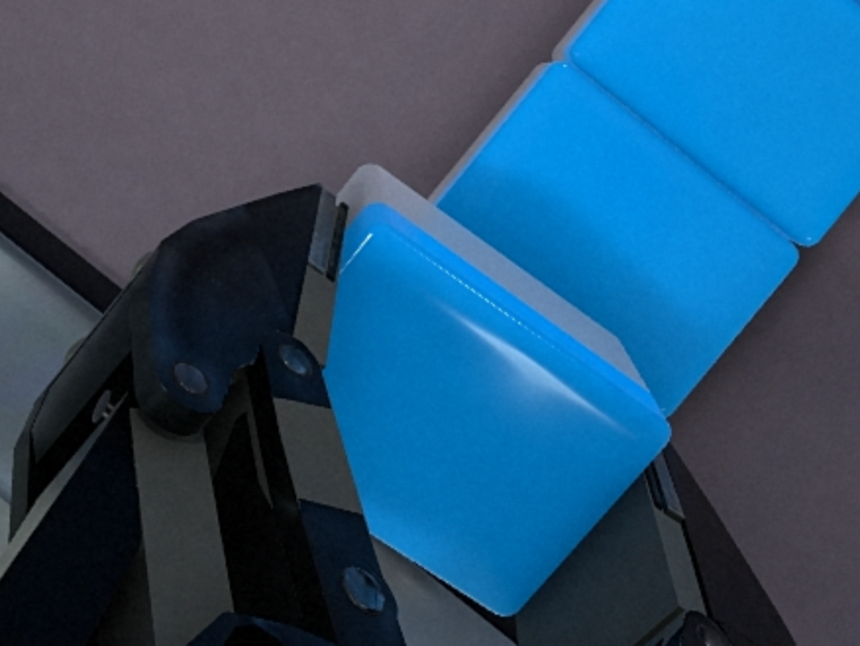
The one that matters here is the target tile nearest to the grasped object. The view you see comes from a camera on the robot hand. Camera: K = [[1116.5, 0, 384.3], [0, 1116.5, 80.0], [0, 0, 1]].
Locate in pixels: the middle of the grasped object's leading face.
(426, 340)

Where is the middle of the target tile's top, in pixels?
(613, 241)

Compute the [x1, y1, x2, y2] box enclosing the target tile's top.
[420, 54, 808, 428]

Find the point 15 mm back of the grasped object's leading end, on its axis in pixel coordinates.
(437, 388)

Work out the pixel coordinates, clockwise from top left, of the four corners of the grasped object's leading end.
(366, 154), (625, 341), (480, 509), (220, 338)

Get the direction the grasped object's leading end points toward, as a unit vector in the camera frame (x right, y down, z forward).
[-0.07, -0.23, 0.97]

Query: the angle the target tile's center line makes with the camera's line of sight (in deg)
12.7°

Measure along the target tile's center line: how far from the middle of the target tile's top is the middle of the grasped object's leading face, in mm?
Can't tell exactly from nearly end-on: roughly 0 to 16 mm. A side view would settle it.

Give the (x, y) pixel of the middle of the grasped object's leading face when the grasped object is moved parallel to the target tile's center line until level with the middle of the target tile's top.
(425, 325)

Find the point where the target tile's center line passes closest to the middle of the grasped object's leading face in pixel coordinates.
(624, 250)

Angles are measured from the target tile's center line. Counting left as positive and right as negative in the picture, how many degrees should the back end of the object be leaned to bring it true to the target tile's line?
5.6°

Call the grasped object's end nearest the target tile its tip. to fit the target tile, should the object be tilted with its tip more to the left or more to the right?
right

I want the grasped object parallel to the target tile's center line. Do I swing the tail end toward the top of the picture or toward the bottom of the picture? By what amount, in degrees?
up, 13.4°

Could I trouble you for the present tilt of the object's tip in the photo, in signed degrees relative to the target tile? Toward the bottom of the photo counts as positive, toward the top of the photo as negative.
-13.4°

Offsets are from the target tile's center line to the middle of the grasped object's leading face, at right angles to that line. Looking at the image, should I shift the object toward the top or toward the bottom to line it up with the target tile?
Shift it toward the top of the image.

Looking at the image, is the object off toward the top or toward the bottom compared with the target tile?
It's off toward the bottom of the image.

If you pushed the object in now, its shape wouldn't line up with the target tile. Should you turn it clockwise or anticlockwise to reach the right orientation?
Turn it clockwise.

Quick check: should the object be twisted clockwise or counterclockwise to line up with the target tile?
clockwise
